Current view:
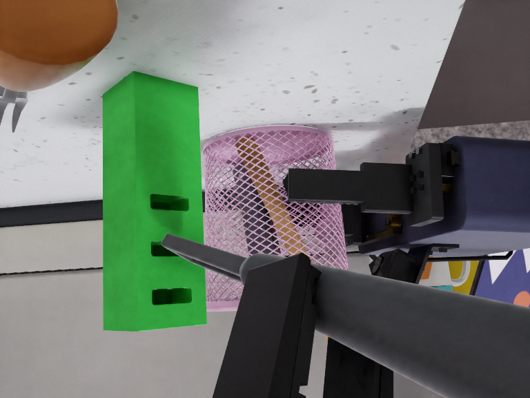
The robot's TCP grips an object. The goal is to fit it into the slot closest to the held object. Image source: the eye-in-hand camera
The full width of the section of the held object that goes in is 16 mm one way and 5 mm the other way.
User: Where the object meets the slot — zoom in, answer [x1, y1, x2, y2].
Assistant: [110, 130, 300, 320]
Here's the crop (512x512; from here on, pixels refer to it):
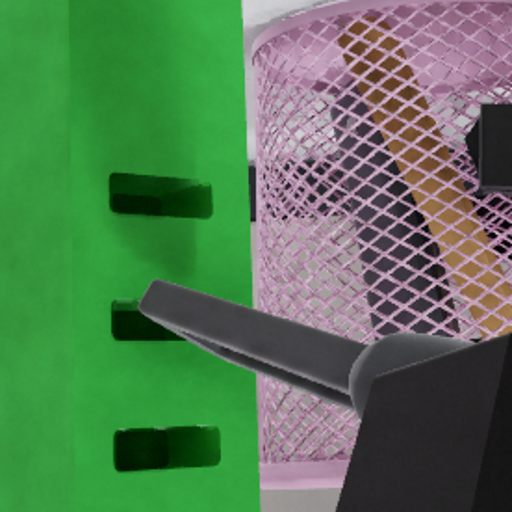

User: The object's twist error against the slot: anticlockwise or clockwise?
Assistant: The twist error is clockwise.

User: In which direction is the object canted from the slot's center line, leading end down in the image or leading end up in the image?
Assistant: up

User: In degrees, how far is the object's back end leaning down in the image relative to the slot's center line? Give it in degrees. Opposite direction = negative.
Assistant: 13

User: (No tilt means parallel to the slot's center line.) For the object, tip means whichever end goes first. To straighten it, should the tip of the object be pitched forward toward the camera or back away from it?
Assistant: The tip should be pitched forward toward the camera.

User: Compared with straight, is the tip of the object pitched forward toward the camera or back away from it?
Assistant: The tip is pitched back away from the camera.

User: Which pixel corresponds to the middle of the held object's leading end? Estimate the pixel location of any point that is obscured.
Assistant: (182, 316)

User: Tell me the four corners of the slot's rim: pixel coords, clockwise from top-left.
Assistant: (110, 298), (215, 300), (217, 340), (111, 340)

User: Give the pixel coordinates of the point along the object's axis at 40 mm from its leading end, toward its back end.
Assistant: (327, 369)

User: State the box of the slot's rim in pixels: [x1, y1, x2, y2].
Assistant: [110, 298, 217, 340]

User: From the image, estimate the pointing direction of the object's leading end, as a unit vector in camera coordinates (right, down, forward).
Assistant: [-0.55, -0.07, 0.83]

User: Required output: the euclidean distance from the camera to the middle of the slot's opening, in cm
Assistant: 19.8 cm

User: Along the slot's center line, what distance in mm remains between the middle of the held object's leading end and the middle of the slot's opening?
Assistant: 4.9 mm

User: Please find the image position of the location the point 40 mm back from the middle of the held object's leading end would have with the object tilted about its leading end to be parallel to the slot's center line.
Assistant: (365, 280)

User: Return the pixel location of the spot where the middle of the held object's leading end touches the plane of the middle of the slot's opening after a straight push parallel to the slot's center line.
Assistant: (164, 320)

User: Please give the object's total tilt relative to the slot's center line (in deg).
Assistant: 16°
